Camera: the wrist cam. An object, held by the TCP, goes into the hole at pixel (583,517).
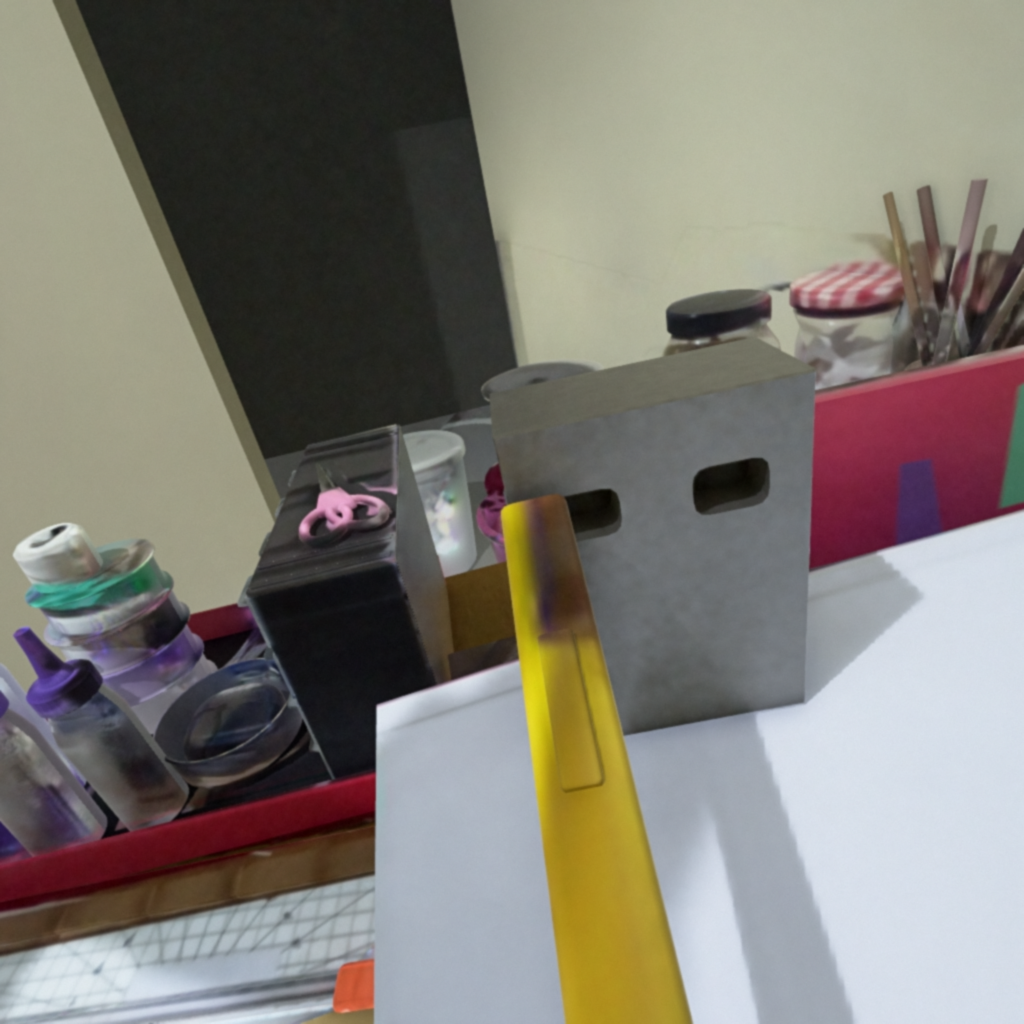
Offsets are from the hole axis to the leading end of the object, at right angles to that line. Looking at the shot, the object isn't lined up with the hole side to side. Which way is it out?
Left
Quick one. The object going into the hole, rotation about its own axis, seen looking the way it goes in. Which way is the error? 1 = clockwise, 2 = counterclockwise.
2
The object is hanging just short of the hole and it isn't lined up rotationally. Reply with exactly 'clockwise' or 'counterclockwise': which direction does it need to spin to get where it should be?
clockwise
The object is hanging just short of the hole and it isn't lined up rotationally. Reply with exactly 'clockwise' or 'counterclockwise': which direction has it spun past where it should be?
counterclockwise
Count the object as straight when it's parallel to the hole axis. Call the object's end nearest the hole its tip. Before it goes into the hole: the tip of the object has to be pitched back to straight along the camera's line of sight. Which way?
Away from the lens
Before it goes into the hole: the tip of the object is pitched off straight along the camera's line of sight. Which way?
Toward the lens
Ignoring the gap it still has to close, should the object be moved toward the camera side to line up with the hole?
No
